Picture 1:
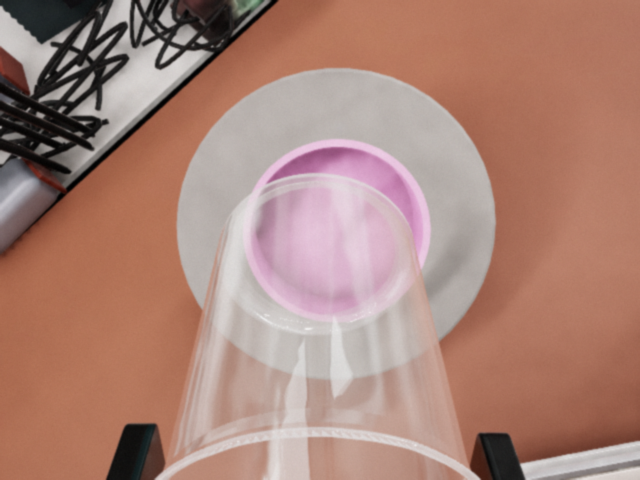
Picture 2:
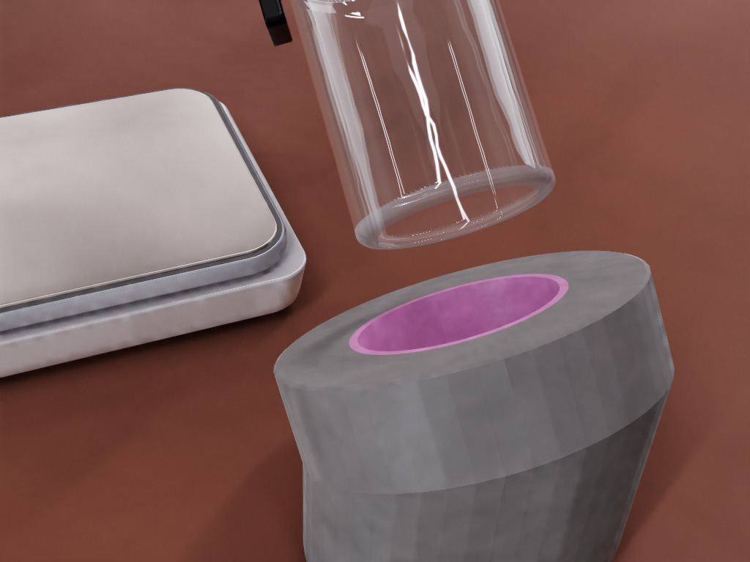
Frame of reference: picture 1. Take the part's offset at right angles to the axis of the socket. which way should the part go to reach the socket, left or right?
right
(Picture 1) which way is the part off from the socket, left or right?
left
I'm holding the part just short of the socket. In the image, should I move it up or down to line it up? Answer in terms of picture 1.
up
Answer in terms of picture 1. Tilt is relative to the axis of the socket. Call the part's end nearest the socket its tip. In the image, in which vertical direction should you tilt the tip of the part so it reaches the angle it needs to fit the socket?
Down
